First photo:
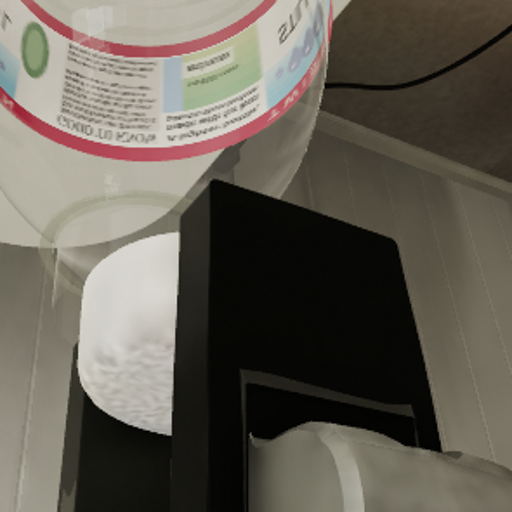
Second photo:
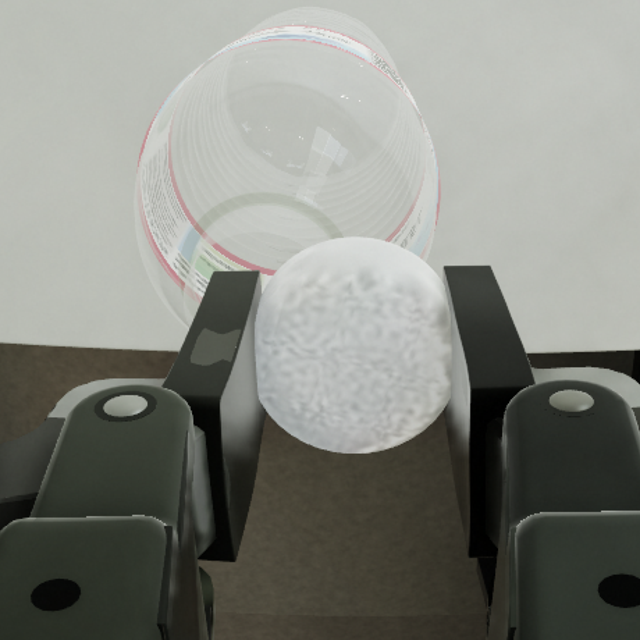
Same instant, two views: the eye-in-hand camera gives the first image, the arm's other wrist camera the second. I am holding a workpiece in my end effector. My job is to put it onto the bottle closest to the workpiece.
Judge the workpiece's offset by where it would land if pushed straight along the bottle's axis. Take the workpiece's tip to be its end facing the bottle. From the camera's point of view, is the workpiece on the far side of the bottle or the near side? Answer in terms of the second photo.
The far side
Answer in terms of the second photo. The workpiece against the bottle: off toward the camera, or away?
away
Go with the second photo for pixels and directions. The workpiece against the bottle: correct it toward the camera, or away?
toward the camera
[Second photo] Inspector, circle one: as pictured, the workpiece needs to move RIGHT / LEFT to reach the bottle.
Left
